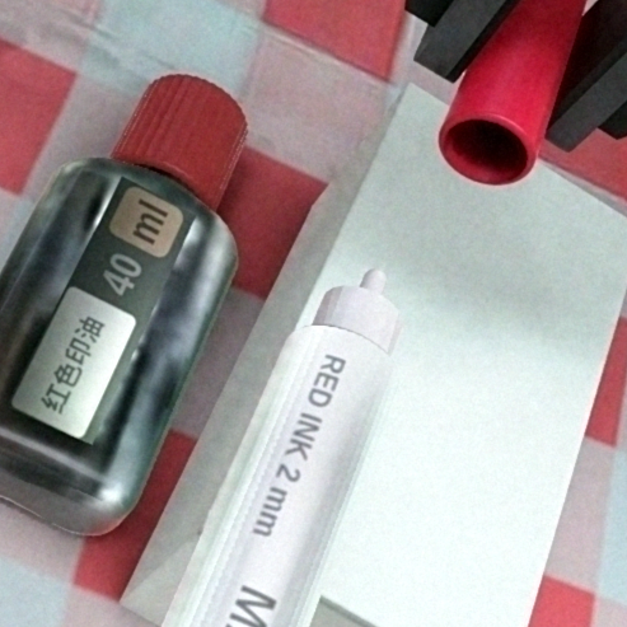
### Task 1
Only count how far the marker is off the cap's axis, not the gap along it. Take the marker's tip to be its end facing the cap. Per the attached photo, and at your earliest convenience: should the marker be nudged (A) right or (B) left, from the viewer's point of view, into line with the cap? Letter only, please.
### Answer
A

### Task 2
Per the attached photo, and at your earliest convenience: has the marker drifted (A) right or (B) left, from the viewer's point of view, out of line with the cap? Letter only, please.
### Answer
B

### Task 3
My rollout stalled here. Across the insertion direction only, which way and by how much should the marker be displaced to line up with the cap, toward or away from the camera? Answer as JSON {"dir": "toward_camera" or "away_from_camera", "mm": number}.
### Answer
{"dir": "away_from_camera", "mm": 1.9}

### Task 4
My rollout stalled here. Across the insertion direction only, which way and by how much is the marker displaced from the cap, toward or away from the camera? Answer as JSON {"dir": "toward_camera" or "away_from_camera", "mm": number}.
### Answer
{"dir": "toward_camera", "mm": 1.9}
